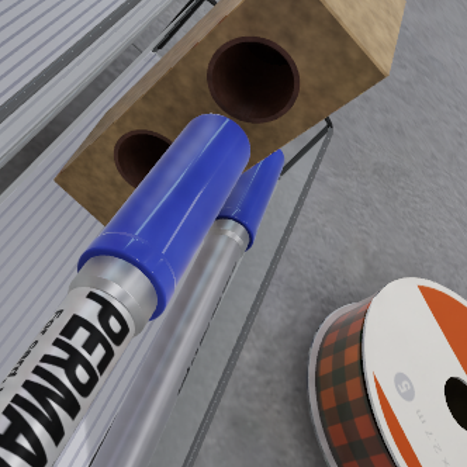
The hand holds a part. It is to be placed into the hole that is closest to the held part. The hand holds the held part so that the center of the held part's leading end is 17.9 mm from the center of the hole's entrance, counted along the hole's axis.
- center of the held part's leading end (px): [217, 144]
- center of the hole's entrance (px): [252, 81]
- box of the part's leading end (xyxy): [184, 112, 251, 174]
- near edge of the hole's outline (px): [270, 46]
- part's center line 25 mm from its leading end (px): [171, 211]
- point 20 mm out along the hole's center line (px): [228, 128]
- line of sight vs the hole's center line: 31.1°
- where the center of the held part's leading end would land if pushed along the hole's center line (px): [238, 103]

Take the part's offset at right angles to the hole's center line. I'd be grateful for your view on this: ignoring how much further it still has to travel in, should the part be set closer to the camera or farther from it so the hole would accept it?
closer

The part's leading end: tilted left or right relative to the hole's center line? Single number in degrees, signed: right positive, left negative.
4.2

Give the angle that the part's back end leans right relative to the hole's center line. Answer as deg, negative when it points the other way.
-4.2
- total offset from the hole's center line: 6.6 mm
